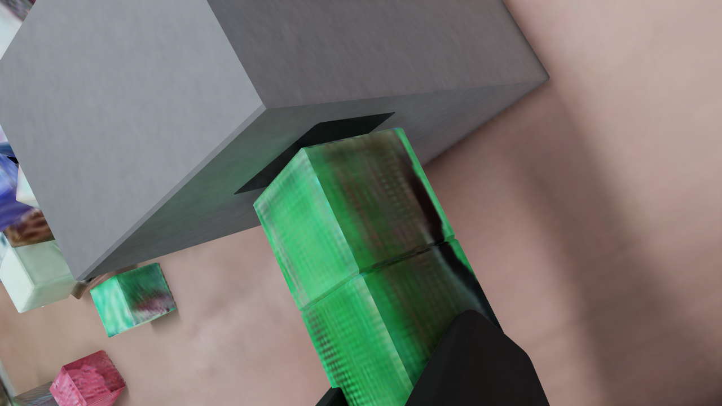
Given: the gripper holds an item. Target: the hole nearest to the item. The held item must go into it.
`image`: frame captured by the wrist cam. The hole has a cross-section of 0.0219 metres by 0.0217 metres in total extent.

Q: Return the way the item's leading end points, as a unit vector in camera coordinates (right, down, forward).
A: [-0.42, -0.89, 0.20]
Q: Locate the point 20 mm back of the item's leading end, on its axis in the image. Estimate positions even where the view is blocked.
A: (377, 275)
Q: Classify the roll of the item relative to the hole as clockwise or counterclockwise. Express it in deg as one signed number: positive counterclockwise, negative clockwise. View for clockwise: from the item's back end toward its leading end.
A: 17
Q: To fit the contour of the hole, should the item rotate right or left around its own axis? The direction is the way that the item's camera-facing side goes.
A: Right
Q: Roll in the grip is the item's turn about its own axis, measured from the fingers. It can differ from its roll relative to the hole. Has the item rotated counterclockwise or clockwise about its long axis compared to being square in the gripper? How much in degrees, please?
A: Counterclockwise, 18°
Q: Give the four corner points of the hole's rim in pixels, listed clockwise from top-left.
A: (231, 195), (317, 122), (396, 111), (314, 175)
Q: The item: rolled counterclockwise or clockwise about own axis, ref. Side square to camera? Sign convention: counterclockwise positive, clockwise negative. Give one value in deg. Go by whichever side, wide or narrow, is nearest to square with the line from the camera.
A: -36
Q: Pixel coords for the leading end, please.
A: (325, 165)
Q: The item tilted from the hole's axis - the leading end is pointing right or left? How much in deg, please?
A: Right, 4°
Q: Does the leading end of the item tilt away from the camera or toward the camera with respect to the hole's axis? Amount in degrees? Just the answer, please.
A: Away, 4°
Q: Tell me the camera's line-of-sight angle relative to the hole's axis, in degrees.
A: 76°
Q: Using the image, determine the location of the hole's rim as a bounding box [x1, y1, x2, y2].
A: [231, 111, 396, 195]
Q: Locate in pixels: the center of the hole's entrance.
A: (316, 152)
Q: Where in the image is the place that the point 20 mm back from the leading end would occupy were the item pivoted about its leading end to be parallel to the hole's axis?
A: (384, 272)
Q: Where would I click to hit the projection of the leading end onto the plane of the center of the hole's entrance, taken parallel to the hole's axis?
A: (317, 150)
